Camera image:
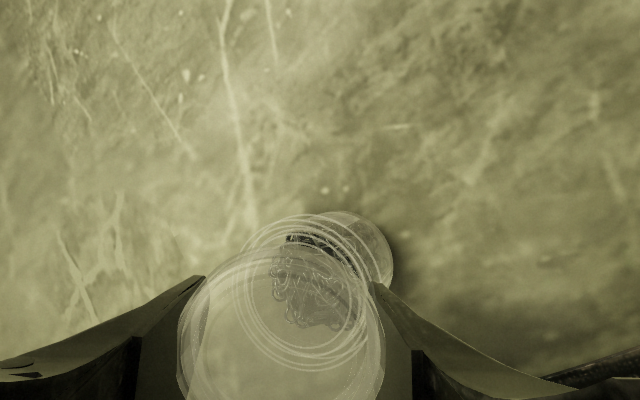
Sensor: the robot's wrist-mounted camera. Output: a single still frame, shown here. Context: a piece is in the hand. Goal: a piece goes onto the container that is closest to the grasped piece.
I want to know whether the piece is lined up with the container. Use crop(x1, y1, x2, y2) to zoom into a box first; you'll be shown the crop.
crop(150, 30, 520, 400)
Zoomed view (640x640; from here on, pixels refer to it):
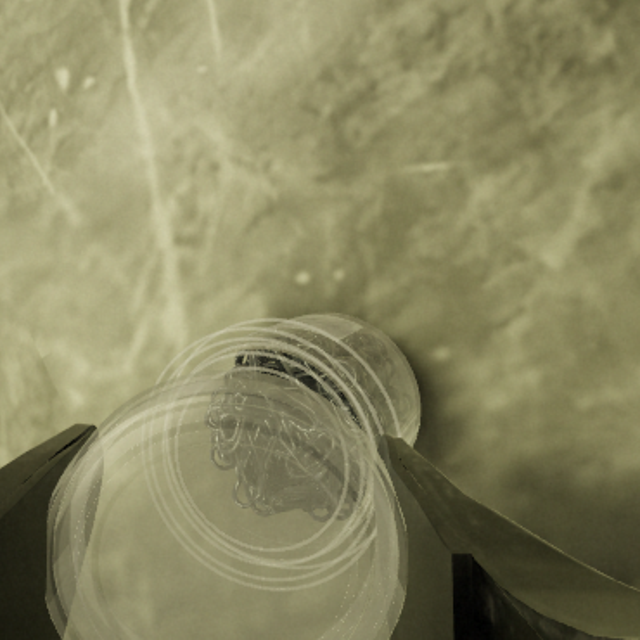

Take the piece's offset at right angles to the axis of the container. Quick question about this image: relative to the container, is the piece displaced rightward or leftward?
It's displaced rightward.

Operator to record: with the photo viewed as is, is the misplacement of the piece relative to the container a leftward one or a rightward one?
Rightward

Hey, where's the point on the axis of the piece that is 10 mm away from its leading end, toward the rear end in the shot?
(225, 562)

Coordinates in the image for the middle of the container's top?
(256, 461)

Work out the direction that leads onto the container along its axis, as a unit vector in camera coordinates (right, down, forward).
[0.35, -0.10, 0.93]

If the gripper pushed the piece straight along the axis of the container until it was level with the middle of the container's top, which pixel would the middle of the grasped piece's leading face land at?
(292, 472)

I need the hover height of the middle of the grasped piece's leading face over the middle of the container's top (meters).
0.0308 m

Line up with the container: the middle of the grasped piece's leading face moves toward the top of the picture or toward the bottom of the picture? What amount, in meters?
up, 0.0016 m

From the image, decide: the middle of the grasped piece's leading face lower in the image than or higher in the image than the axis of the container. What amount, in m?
lower, 0.0016 m

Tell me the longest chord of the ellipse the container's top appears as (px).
227 px

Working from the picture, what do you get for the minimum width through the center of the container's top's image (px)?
195 px

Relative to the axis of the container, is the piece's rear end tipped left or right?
right

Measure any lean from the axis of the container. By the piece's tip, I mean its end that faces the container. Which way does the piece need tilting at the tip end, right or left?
Right

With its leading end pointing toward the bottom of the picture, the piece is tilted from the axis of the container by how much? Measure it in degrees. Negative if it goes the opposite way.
-3

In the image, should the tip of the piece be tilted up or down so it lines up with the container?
down

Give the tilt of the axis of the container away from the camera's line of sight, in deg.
30°

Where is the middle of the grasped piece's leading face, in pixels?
(230, 532)

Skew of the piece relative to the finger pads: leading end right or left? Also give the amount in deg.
0°
